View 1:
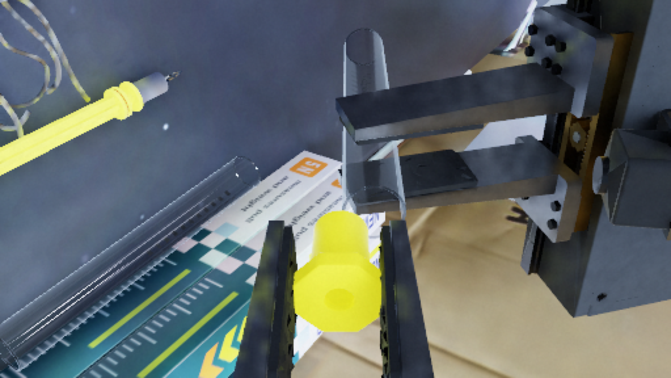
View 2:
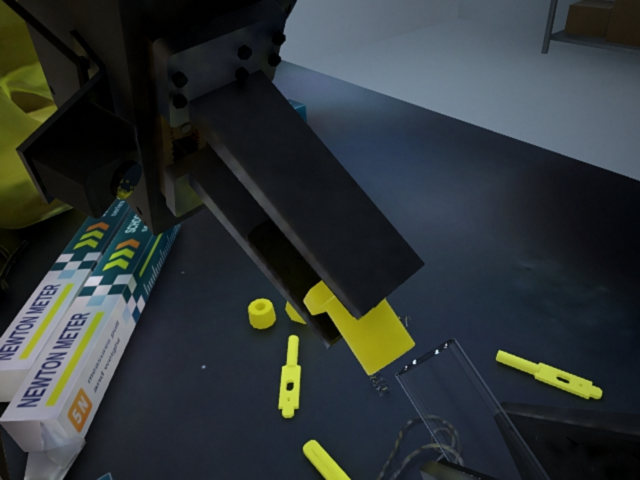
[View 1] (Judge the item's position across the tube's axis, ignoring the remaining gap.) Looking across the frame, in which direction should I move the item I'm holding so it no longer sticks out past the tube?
To the right.
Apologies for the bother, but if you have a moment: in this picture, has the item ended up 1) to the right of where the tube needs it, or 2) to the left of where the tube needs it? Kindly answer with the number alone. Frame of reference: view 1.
2
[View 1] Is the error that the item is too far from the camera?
Yes
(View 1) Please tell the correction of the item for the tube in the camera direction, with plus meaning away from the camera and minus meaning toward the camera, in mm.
-4 mm
